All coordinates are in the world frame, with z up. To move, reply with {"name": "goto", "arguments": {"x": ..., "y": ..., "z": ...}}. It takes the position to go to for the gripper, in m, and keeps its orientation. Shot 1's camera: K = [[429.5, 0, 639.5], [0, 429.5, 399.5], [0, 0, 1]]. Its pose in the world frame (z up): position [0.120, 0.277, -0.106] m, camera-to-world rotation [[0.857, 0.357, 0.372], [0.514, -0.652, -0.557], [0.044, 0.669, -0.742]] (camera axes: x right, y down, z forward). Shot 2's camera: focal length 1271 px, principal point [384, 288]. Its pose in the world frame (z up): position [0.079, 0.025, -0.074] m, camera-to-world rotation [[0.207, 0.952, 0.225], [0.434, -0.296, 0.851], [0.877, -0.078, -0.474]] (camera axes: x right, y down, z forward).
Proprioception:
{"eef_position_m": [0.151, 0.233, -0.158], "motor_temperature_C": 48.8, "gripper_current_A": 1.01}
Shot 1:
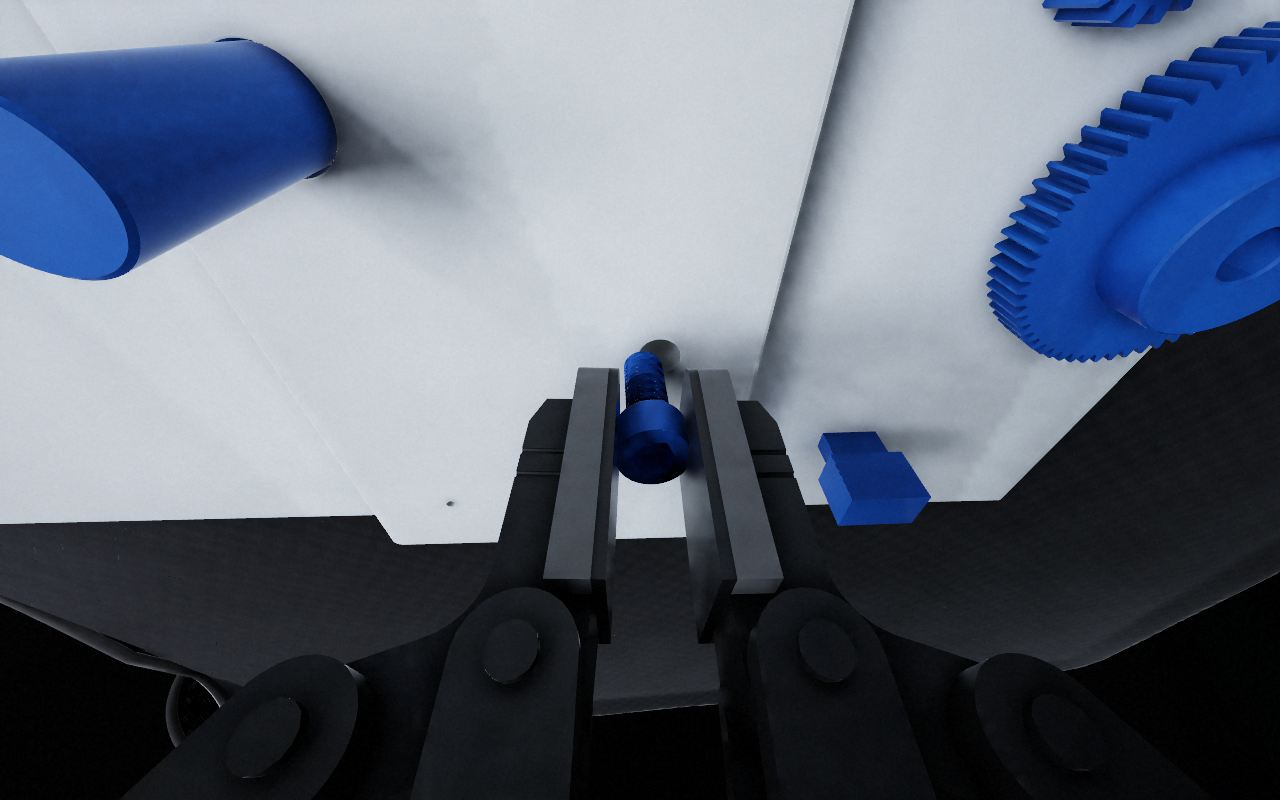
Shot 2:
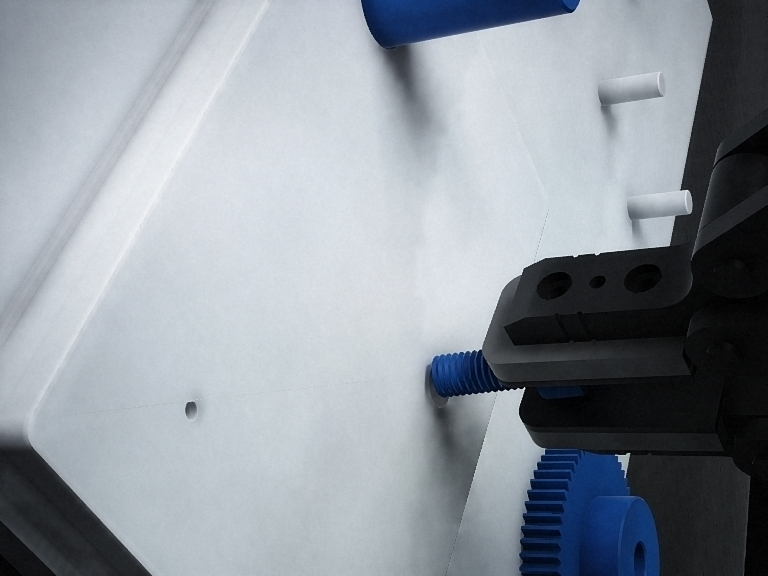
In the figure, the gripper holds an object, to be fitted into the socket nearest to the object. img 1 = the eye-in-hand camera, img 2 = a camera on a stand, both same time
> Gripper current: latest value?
1.01 A
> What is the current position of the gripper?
[0.151, 0.233, -0.158]
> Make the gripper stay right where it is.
{"name": "goto", "arguments": {"x": 0.151, "y": 0.233, "z": -0.158}}
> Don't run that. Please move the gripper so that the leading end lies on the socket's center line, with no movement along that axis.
{"name": "goto", "arguments": {"x": 0.154, "y": 0.236, "z": -0.158}}
